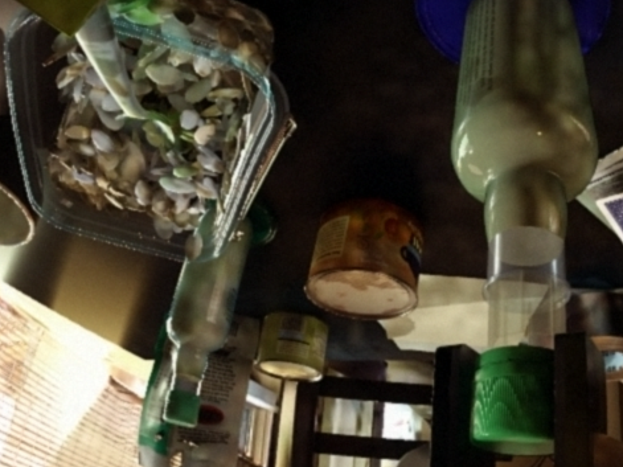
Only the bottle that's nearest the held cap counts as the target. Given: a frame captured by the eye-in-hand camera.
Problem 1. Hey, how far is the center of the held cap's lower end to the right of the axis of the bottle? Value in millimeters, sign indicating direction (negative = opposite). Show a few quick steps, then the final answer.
Leading end at (524,364), bottle at (526,345)
Gap along the axis ≈ 6.1 mm
Pushed straight on, it lands at (524,341)
Its miss has a component of 1.8 px to the left
Scale that way ≈ 3.86 px/mm
Offset = 1.8 / 3.86 = 0.5 mm
So: -0.5
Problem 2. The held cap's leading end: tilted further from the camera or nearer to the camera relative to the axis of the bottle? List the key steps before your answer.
Leading end at (524,364)
20 mm back along its center line: (521,442)
If it were straight, that would be at (523,443)
The difference has a component of 0.6 px nearer to the camera
At about 0.63 px/mm, that's 0.6 / 0.63 = 1.0 mm
Its tail end leans asin(1.0 / 20) = 3° that way, so its leading end points further from the camera
So: Further
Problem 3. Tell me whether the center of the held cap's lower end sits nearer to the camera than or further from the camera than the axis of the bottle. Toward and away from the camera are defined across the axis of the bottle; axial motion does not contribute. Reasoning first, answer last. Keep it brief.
Leading end at (524,364), bottle at (526,345)
Gap along the axis ≈ 6.1 mm
Pushed straight on, it lands at (524,341)
Its miss has a component of 4.1 px nearer to the camera
Scale that way ≈ 1.36 px/mm
Offset = 4.1 / 1.36 = 3.0 mm
So: Nearer
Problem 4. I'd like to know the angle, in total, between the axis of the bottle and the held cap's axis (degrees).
3°
